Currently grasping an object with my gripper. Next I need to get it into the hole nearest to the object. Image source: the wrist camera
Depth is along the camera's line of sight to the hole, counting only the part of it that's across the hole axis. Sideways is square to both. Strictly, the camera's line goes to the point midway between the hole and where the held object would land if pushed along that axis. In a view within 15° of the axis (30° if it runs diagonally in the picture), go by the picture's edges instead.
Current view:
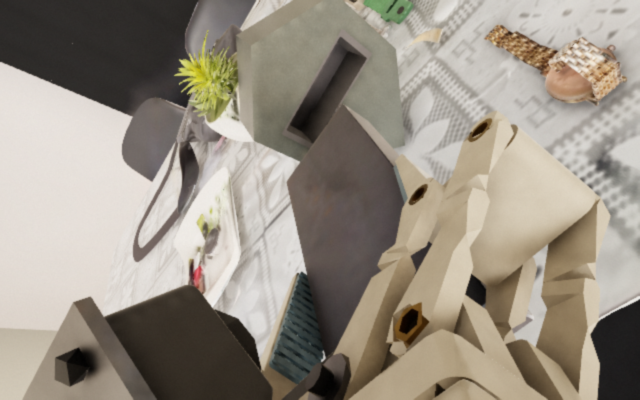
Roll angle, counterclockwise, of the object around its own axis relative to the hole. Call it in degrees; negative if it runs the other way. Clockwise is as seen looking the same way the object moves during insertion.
0
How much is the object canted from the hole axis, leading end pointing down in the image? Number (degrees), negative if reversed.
-9
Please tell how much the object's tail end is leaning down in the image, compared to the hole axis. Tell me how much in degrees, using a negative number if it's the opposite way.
9
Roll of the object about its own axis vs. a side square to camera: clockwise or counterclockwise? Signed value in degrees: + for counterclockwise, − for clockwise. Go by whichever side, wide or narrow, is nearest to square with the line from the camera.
32
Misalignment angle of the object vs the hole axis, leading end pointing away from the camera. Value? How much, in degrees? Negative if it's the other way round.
9
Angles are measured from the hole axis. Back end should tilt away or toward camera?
away
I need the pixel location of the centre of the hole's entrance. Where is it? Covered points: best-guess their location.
(326,94)
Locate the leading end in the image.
(325,152)
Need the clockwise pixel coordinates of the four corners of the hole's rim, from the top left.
(340,36), (367,58), (314,144), (286,130)
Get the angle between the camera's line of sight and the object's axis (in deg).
30
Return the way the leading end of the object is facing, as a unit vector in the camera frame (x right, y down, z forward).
[-0.20, -0.57, 0.80]
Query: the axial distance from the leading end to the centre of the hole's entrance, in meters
0.0274
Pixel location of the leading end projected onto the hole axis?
(344,106)
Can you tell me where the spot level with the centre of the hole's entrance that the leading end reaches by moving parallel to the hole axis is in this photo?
(309,136)
